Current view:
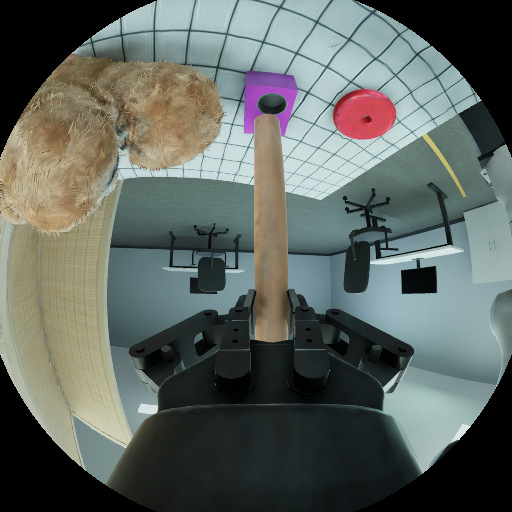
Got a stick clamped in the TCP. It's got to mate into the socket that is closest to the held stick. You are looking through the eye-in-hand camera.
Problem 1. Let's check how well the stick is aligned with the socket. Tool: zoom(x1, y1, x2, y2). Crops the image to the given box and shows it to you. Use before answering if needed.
zoom(180, 20, 350, 190)
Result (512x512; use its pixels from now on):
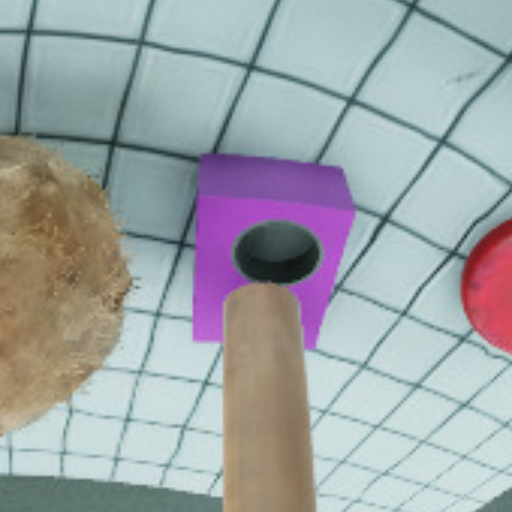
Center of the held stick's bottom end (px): (261, 306)
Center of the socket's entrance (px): (277, 254)
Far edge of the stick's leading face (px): (263, 331)
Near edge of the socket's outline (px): (275, 222)
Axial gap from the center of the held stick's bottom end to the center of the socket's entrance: 23.6 mm
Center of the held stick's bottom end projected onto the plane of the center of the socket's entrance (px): (259, 269)
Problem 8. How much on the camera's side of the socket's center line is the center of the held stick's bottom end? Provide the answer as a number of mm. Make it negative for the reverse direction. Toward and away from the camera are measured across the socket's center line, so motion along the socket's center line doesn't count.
-7.3
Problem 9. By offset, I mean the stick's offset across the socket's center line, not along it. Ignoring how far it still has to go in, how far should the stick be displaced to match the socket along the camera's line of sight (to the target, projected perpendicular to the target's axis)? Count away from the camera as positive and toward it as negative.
-7.3 mm
